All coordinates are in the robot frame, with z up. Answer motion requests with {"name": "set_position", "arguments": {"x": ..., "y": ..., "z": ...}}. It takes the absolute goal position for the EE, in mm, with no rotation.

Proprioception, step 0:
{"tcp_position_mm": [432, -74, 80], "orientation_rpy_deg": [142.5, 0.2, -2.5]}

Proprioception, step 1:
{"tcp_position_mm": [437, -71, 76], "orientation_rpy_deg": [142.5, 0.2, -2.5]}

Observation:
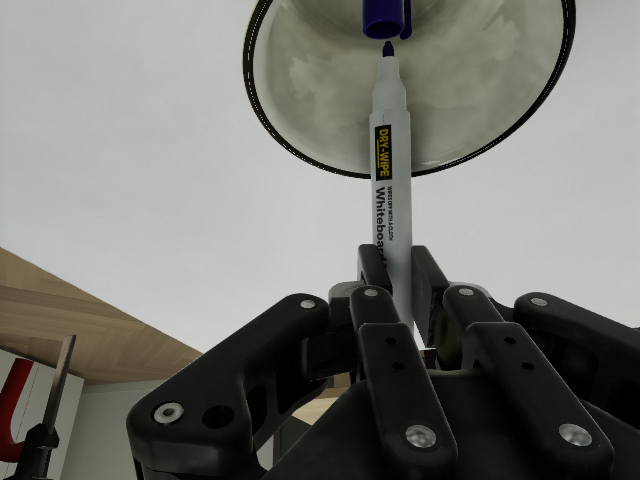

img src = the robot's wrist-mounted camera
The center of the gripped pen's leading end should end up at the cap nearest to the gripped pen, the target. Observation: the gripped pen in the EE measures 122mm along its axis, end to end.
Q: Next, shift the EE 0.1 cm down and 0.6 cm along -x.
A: {"name": "set_position", "arguments": {"x": 431, "y": -71, "z": 75}}
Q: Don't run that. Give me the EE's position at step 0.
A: [432, -74, 80]
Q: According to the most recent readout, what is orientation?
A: [142.5, 0.2, -2.5]
